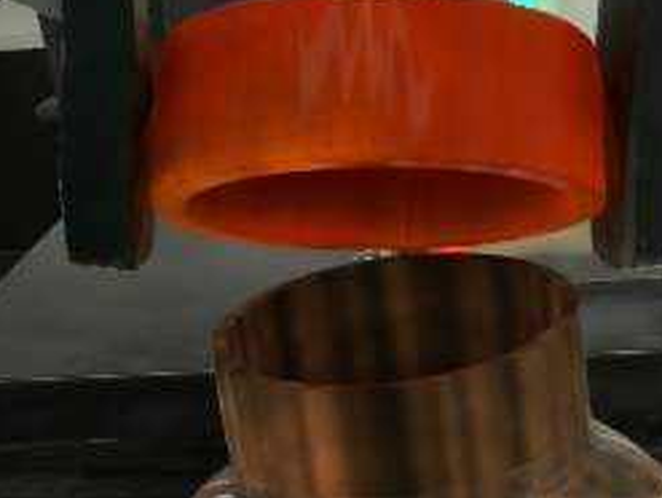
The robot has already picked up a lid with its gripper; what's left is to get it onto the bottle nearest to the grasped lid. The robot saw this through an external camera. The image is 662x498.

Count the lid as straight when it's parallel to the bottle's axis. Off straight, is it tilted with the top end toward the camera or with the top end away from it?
Top away

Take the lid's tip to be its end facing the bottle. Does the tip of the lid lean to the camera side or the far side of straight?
It leans to the camera side, by 29°.

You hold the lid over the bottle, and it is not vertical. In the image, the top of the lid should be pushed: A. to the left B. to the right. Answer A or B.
A

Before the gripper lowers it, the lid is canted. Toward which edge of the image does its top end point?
Right

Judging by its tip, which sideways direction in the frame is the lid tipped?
Left
